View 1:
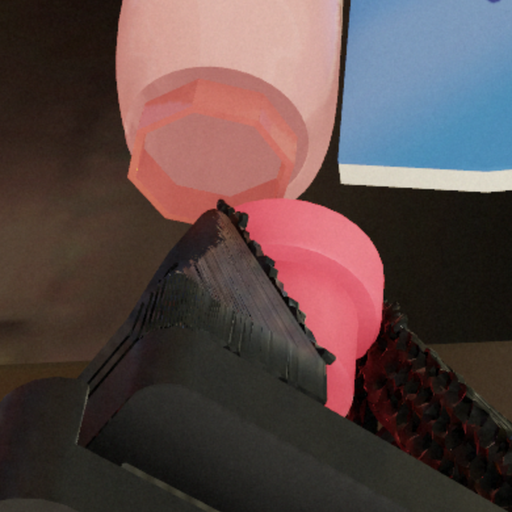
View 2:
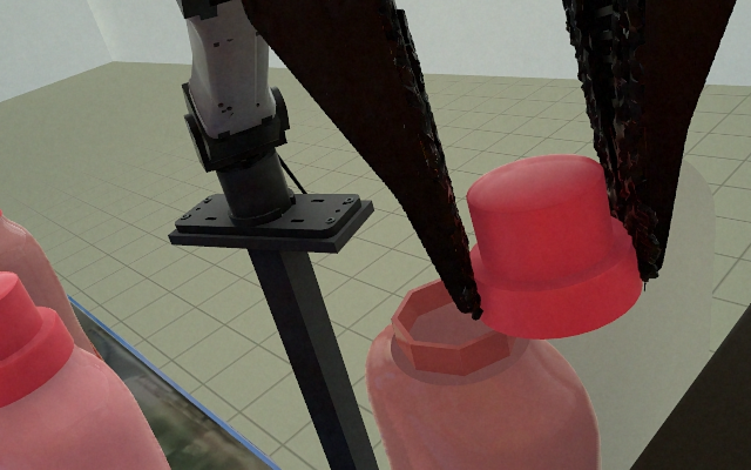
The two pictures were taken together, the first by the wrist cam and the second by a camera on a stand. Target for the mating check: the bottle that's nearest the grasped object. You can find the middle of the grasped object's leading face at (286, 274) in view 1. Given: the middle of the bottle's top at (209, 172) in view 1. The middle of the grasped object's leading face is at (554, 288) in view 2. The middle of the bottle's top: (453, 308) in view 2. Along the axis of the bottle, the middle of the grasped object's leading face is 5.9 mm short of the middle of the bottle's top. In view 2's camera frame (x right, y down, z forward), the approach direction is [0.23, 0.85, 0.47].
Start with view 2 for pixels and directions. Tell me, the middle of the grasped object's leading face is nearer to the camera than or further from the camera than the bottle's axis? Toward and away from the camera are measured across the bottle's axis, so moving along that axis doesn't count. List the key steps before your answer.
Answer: View 2: leading end at (554, 288), bottle at (453, 308)
View 1: leading end at (286, 274), bottle at (209, 172)
Let g be the gap along the axis, d the offset away from view 2's camera, and s the offset to the right in view 2
s ≈ 23.3 mm
In view 2 it looks 0.0 mm out along the axis: 0.81 g + 0.59 d - 0.05 s = 0.0
In view 1 it looks 15.5 mm out along the axis: 0.7 g - 0.64 d + 0.33 s = 15.5
Solving: g = 5.7 mm, d = -5.9 mm
Answer: Nearer
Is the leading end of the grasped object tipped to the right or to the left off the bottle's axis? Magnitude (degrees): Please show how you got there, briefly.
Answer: Leading end at (554, 288)
20 mm back along its center line: (537, 208)
If it were straight, that would be at (545, 209)
The difference has a component of 6.7 px to the left
At about 4.96 px/mm, that's 6.7 / 4.96 = 1.4 mm
Its rear end leans asin(1.4 / 20) = 4° that way, so its leading end points to the right
Answer: 4° right
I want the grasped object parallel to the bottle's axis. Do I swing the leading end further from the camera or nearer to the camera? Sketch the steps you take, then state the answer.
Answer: If it were straight, the grasped object would be seen about 55° from end-on
It's seen about 58° from end-on
Its rear end leans 58 - 55 = 3° further from the camera, so its leading end points nearer to the camera
Answer: Further
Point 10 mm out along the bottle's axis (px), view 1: (200, 212)
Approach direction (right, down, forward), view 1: [0.05, -0.57, 0.82]
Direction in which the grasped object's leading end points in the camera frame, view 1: [0.06, -0.49, 0.87]
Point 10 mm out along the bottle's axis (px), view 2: (446, 274)
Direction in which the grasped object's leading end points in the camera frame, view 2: [0.29, 0.87, 0.40]
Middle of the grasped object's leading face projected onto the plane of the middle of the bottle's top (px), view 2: (556, 310)
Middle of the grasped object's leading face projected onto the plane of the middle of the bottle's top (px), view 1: (289, 250)
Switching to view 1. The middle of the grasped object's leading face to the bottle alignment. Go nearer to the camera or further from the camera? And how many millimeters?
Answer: 17.1 mm nearer
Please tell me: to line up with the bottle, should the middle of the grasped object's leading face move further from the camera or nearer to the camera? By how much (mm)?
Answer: 17.1 mm nearer
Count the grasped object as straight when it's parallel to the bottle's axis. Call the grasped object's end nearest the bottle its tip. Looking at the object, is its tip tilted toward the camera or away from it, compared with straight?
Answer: away
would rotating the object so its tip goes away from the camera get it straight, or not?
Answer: no
